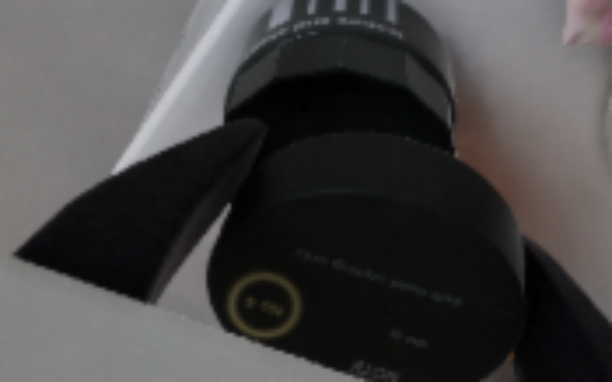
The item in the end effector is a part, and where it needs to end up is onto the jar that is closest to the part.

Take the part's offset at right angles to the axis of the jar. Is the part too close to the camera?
No.
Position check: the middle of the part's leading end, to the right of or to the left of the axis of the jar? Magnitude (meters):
0.0112 m right
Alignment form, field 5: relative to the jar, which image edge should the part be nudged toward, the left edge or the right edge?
Left edge
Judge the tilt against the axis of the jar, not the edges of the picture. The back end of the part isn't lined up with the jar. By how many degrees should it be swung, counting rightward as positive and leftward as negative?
+7°
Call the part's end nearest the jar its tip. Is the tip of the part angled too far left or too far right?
Too far right
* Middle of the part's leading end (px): (374, 244)
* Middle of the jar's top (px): (336, 168)
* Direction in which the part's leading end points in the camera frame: [0.10, -0.52, 0.85]
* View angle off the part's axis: 48°
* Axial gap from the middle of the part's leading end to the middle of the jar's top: 0.0215 m
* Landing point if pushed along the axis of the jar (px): (376, 184)
